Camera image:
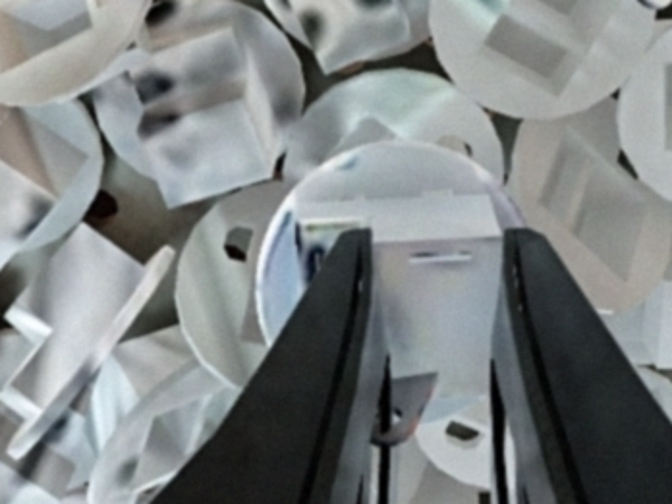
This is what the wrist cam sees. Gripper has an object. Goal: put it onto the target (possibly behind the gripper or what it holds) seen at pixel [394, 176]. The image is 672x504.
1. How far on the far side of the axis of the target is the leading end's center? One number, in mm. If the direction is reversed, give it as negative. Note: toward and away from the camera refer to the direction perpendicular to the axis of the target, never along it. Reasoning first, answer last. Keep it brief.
Leading end at [397, 276], target at [394, 176]
Gap along the axis ≈ 26.2 mm
Pushed straight on, it lands at [389, 164]
Its miss has a component of 12.3 px towards the camera
Scale that way ≈ 6.02 px/mm
Offset = 12.3 / 6.02 = 2.0 mm
So: -2.0

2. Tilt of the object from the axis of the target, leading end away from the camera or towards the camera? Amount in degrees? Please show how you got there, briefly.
Leading end at [397, 276]
20 mm back along its center line: [405, 358]
If it were straight, that would be at [407, 406]
The difference has a component of 43.2 px towards the camera
At about 8.62 px/mm, that's 43.2 / 8.62 = 5.0 mm
Its tail end leans asin(5.0 / 20) = 14° that way, so its leading end points away from the camera
So: 14° away
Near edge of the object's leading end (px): [387, 138]
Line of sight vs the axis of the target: 31°
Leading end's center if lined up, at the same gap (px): [403, 290]
